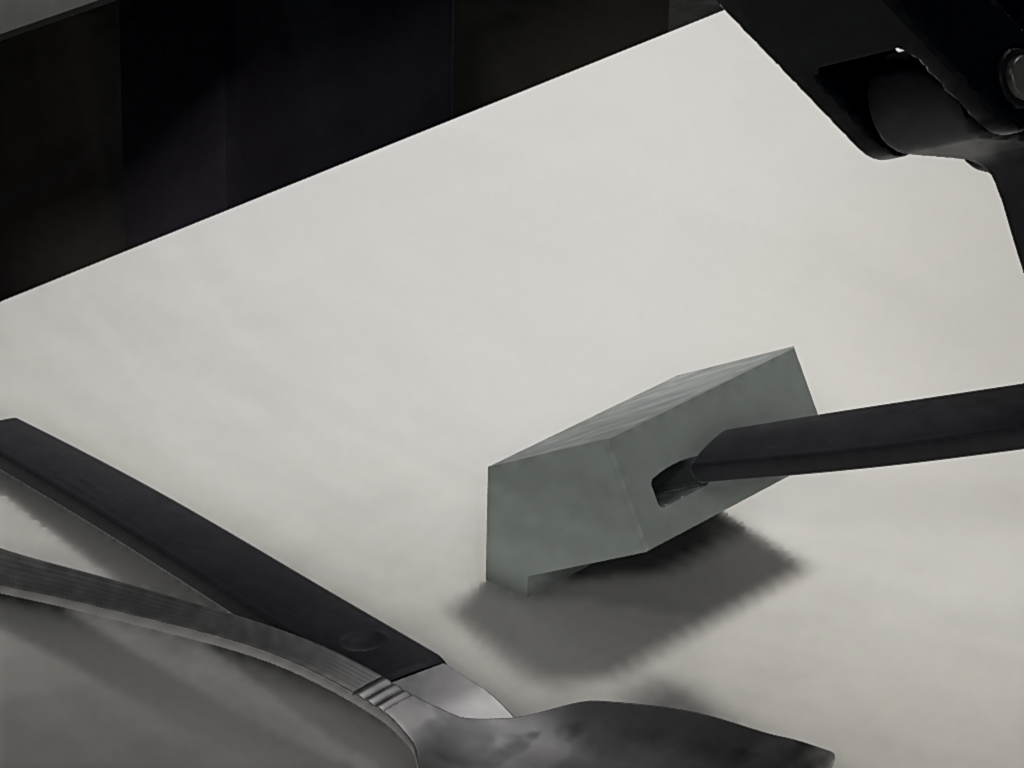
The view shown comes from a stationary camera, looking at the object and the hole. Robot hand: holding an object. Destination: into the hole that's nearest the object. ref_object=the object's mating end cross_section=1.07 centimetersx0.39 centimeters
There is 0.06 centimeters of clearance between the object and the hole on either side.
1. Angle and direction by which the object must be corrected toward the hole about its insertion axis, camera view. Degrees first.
16° clockwise

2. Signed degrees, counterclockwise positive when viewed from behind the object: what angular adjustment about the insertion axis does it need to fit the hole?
-16

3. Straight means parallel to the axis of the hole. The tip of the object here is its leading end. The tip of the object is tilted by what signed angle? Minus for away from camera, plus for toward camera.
-3°

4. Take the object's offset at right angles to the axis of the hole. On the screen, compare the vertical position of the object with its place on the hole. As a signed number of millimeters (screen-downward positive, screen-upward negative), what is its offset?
-2.5 mm

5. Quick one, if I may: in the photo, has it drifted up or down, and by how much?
Up, 2.5 mm

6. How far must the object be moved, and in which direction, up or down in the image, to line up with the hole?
2.5 mm down

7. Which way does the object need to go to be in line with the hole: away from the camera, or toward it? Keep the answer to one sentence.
It needs to go away from the camera.

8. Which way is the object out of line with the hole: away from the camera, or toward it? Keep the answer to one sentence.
It is out of line toward the camera.

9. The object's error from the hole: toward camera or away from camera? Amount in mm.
Toward camera, 3.0 mm.

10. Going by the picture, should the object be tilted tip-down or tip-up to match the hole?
tip-down
